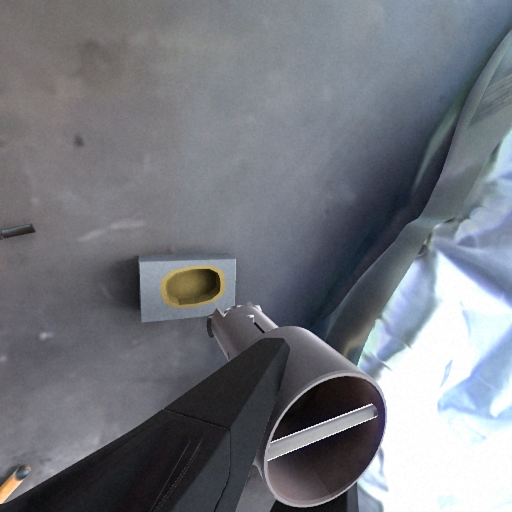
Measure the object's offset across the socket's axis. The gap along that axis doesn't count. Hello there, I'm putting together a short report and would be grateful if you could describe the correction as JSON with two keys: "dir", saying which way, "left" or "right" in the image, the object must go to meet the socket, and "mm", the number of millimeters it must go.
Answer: {"dir": "left", "mm": 18.5}
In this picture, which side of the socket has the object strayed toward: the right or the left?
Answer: It has strayed toward the right.
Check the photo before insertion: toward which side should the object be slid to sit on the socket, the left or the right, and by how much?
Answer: The left, 18.5 mm
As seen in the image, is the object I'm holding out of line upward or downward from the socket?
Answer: downward
